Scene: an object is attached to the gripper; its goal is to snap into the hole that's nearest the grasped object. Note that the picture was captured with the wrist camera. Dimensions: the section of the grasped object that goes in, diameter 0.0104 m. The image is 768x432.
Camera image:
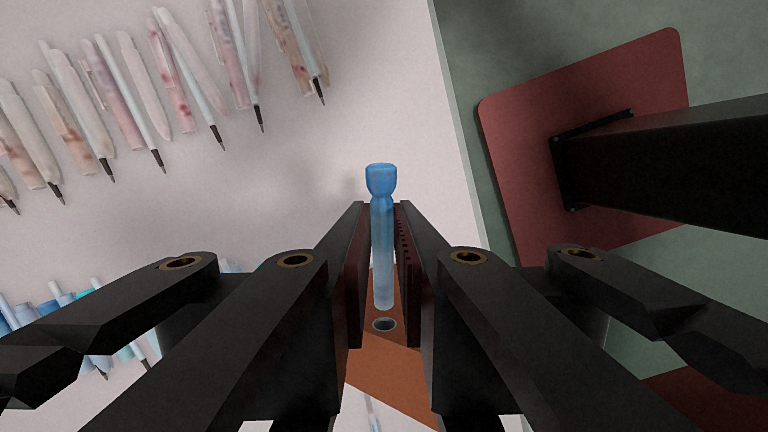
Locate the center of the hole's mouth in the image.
(384, 323)
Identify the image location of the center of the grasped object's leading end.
(383, 303)
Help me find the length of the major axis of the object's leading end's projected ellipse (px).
20
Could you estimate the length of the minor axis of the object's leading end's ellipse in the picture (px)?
14
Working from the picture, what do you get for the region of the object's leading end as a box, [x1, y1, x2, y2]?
[374, 296, 393, 310]
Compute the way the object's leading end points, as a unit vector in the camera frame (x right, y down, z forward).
[0.02, 0.91, 0.40]
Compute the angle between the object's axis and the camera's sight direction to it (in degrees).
48
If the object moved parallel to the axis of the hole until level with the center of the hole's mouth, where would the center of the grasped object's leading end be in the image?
(384, 326)
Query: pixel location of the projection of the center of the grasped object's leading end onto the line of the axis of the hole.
(383, 300)
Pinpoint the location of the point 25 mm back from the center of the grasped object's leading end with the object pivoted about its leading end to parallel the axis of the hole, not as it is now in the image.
(382, 259)
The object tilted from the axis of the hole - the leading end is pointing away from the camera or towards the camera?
Away
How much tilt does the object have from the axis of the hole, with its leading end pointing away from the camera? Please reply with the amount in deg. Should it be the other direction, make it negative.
12
